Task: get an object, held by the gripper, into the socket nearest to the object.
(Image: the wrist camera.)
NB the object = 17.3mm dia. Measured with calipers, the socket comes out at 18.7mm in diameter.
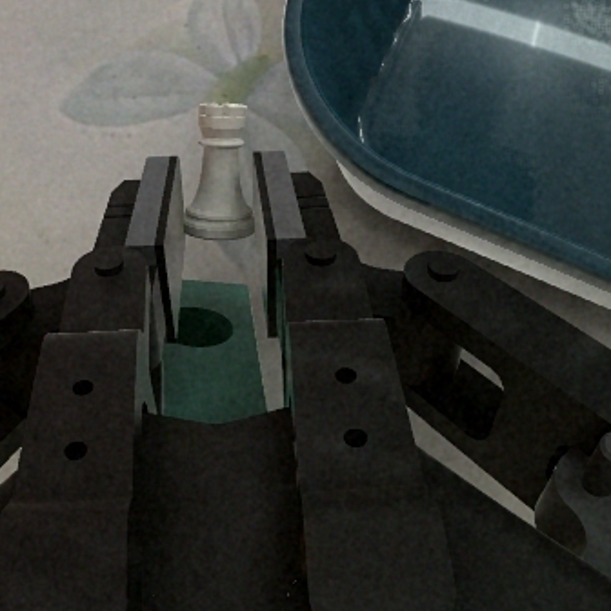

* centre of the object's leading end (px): (218, 231)
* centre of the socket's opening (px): (194, 325)
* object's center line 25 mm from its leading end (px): (221, 122)
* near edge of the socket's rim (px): (192, 346)
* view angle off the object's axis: 74°
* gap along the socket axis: 23.5 mm
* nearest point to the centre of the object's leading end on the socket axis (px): (203, 235)
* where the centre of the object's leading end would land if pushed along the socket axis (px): (208, 319)
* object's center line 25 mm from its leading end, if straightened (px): (231, 124)
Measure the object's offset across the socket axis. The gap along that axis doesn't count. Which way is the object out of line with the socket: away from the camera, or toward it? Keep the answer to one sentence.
It is out of line away from the camera.
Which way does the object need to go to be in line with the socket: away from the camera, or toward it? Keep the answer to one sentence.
It needs to go toward the camera.
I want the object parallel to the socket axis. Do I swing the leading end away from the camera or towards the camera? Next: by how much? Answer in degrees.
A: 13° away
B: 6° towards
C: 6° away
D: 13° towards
C
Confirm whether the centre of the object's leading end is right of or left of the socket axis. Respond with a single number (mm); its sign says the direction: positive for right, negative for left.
3.2
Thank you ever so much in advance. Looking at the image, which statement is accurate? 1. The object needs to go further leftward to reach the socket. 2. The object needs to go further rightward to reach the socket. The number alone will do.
1
